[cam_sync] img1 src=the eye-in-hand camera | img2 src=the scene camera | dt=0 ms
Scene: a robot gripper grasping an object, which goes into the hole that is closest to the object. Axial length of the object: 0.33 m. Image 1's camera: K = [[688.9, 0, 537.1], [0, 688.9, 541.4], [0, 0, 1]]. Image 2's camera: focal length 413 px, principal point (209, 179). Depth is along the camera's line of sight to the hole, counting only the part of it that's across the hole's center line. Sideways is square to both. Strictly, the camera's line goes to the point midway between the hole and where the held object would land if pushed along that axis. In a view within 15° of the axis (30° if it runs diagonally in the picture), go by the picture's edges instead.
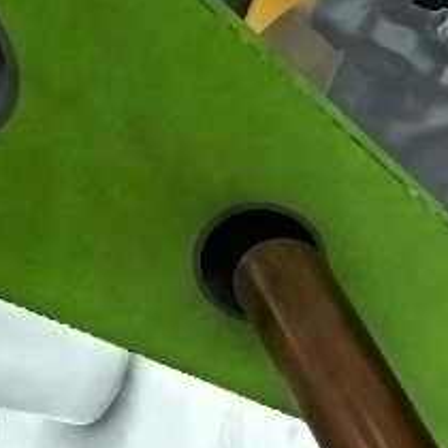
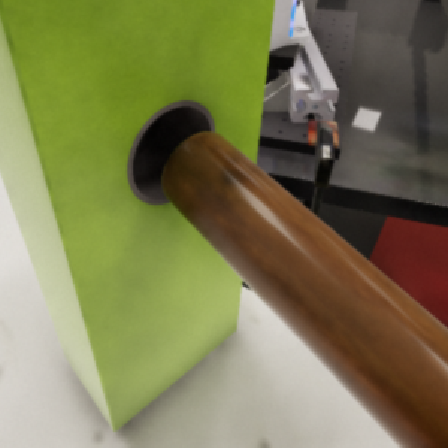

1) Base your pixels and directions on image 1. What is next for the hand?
Tilt the object's tail end 7.6° toward the camera, pivoting on its leading end. Move the object 1.5 mm left. Then slide it straight in.
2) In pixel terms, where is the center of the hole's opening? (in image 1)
(264, 266)
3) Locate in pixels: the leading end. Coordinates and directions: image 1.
(278, 272)
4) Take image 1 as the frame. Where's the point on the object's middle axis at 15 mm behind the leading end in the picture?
(312, 332)
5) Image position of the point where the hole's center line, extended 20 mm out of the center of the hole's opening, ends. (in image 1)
(305, 333)
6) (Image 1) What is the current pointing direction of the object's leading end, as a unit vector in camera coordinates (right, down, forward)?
[-0.51, -0.79, 0.35]
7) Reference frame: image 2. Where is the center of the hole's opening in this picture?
(174, 155)
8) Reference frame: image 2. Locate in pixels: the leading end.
(190, 162)
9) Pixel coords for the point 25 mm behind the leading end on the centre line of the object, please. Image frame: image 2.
(277, 247)
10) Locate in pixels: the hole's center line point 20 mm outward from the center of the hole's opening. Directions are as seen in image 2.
(246, 205)
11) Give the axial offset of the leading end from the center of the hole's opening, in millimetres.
3.3 mm
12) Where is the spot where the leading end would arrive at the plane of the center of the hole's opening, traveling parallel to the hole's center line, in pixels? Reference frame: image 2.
(180, 155)
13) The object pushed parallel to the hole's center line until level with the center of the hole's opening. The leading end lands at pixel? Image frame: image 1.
(272, 262)
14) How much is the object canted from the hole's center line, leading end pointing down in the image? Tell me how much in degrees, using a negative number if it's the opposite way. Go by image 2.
-7.7
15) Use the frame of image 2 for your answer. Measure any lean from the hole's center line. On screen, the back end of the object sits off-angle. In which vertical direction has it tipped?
Down
